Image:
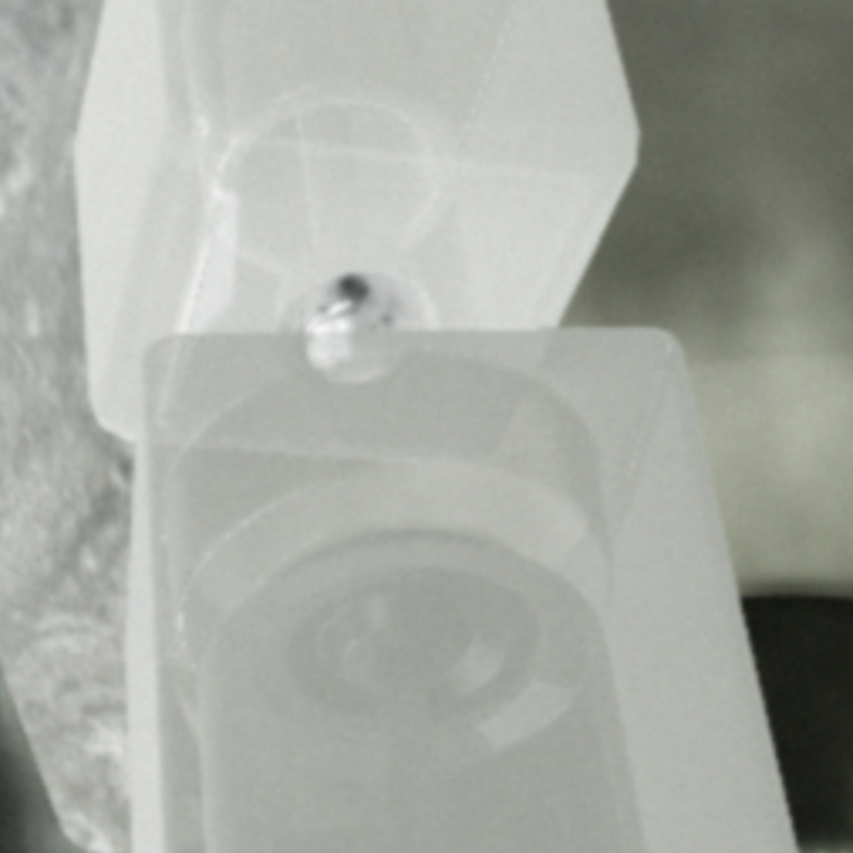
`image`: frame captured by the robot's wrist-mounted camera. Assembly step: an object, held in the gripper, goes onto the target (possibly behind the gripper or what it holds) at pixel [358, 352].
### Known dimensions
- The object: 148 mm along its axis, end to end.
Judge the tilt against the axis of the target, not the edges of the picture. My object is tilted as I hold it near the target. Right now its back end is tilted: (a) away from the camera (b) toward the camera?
b
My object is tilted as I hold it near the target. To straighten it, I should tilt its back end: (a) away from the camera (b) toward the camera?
a
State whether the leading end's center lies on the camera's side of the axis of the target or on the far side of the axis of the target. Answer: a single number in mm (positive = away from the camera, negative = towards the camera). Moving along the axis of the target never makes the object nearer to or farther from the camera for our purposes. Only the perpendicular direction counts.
-2
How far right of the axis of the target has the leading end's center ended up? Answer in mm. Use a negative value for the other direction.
0
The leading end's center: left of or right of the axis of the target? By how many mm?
0 mm
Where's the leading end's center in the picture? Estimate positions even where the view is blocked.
(378, 508)
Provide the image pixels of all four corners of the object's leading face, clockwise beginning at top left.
(140, 328), (687, 320), (577, 658), (123, 662)
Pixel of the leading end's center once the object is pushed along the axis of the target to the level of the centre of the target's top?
(353, 337)
